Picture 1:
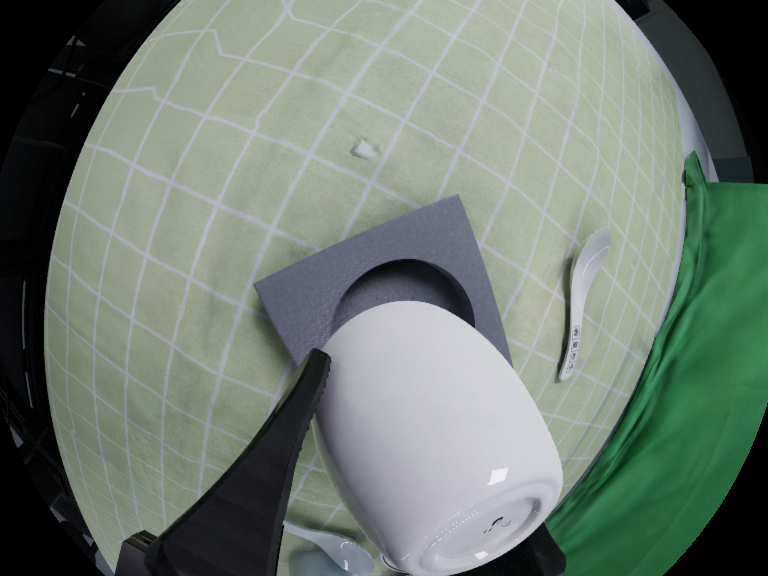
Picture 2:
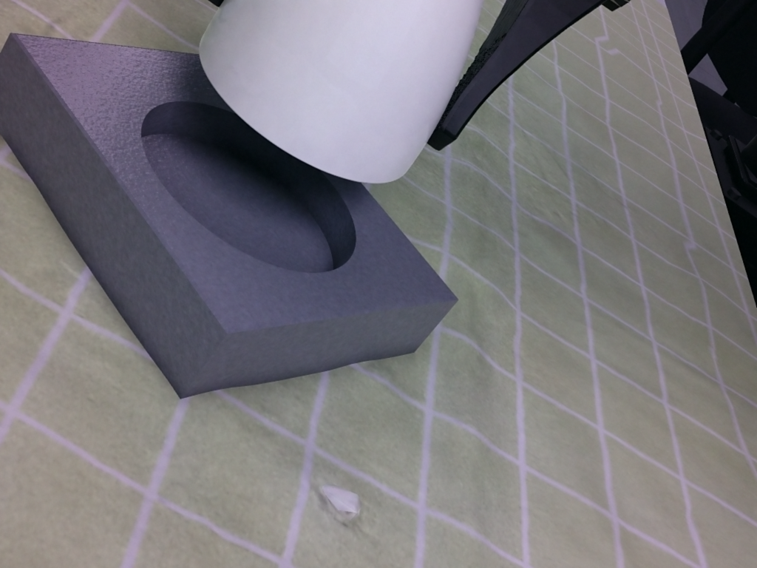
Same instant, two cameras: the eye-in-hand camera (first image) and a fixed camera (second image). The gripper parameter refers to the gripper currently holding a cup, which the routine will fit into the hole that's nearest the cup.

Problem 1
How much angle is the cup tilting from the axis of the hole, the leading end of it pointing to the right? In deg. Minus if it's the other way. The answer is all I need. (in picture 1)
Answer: -2
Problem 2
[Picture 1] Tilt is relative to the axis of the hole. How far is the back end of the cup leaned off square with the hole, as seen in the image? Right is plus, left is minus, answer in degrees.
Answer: 2°
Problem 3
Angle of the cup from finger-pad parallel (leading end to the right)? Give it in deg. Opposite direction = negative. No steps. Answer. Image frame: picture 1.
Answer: -1
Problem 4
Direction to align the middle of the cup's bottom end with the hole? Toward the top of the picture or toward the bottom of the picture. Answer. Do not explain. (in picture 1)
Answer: up
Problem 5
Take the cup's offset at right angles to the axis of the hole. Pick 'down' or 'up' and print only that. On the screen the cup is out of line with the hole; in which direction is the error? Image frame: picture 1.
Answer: down
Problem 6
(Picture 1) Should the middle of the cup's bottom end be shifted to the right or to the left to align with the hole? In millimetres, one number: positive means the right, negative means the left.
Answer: +9.2
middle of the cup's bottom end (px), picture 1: (401, 388)
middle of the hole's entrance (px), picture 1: (408, 337)
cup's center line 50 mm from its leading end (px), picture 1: (449, 468)
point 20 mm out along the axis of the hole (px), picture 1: (419, 351)
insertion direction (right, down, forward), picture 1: [-0.18, -0.15, 0.97]
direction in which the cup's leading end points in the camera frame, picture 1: [-0.21, -0.14, 0.97]
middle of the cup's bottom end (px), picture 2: (306, 104)
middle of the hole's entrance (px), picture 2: (252, 183)
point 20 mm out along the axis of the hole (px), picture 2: (284, 136)
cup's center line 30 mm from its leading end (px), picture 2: (354, 28)
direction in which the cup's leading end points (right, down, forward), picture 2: [-0.52, 0.69, 0.50]
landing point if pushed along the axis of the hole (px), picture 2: (266, 163)
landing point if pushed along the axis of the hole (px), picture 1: (389, 364)
